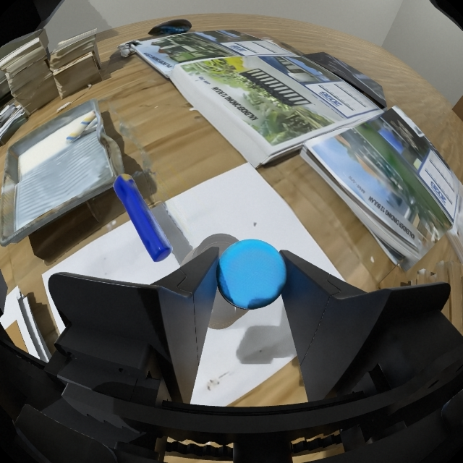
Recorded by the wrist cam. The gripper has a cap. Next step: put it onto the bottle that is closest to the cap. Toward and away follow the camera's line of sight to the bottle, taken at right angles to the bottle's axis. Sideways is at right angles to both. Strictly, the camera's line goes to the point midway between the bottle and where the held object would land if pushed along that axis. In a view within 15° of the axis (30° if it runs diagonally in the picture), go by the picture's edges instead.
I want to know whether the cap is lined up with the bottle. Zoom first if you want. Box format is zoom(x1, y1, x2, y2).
zoom(150, 190, 330, 370)
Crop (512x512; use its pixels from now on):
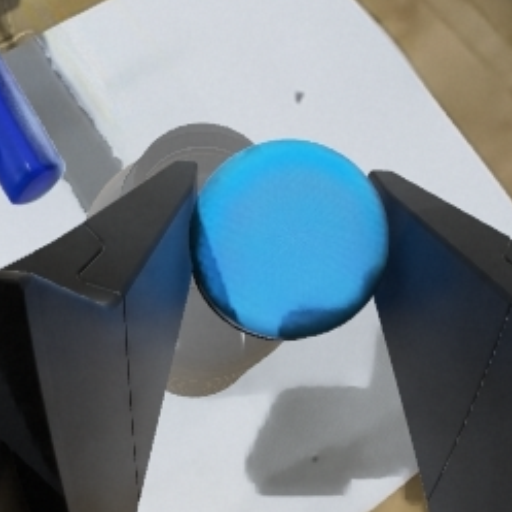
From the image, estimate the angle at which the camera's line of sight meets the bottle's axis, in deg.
18
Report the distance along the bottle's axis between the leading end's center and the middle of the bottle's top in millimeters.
3 mm
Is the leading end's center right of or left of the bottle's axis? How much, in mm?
17 mm right
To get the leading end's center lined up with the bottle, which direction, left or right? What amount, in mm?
17 mm left
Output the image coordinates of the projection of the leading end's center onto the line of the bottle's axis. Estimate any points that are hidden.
(205, 181)
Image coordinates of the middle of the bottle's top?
(204, 187)
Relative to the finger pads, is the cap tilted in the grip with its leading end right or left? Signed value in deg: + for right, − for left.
-1
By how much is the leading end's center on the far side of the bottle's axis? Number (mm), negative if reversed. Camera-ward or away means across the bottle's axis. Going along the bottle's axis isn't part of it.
-6
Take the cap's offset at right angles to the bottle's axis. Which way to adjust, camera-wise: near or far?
Far.
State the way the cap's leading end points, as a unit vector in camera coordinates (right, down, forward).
[-0.05, 0.34, 0.94]
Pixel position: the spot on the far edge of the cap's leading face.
(315, 168)
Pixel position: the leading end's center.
(280, 249)
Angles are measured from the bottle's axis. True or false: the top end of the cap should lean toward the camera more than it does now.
False
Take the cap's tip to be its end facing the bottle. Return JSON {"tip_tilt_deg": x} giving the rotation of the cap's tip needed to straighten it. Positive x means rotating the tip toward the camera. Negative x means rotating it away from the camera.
{"tip_tilt_deg": 6}
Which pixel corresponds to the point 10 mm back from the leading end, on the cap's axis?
(288, 241)
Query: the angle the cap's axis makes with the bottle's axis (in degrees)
6
